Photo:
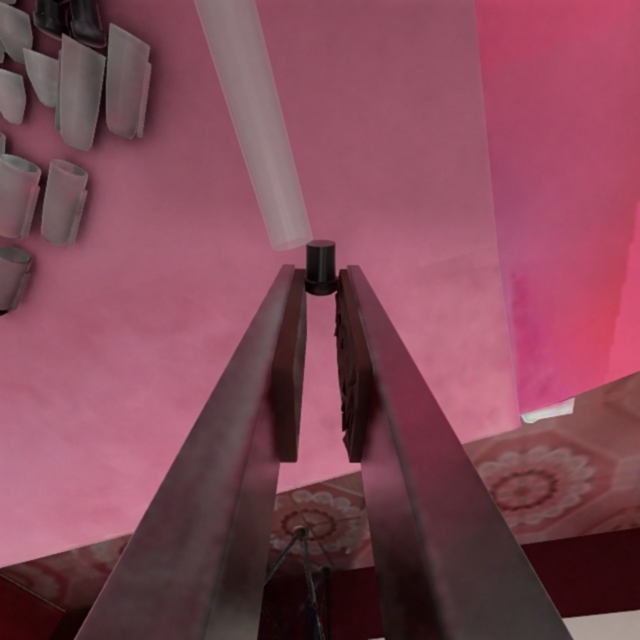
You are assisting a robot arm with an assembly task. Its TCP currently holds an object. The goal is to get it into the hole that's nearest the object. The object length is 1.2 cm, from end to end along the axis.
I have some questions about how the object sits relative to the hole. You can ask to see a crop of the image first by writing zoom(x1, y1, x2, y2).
zoom(230, 190, 390, 350)
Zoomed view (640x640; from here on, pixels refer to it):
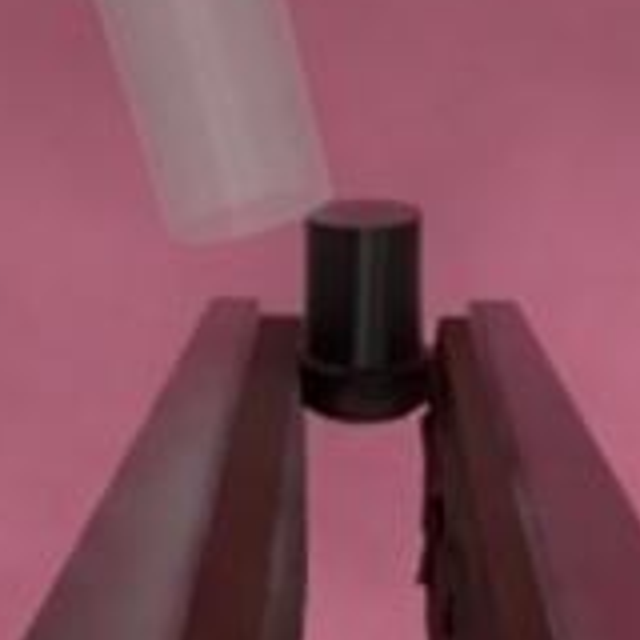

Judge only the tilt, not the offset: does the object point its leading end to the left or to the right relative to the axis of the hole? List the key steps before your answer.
Leading end at (362, 212)
10 mm back along its center line: (363, 374)
If it were straight, that would be at (399, 369)
The difference has a component of 35.7 px to the left
At about 16.06 px/mm, that's 35.7 / 16.06 = 2.2 mm
Its rear end leans asin(2.2 / 10) = 13° that way, so its leading end points to the right
=> Right

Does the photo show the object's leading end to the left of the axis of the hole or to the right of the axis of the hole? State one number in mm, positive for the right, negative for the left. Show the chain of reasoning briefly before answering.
Leading end at (362, 212), hole at (251, 214)
Gap along the axis ≈ 1.5 mm
Pushed straight in, it lands at (356, 187)
Its miss has a component of 108.8 px to the right
Scale that way ≈ 17.37 px/mm
Offset = 108.8 / 17.37 = 6.3 mm
=> 6.3
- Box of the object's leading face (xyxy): [302, 198, 423, 227]
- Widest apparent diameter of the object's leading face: 122 px
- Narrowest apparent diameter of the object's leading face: 28 px
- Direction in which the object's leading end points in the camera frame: [-0.01, -0.88, -0.48]
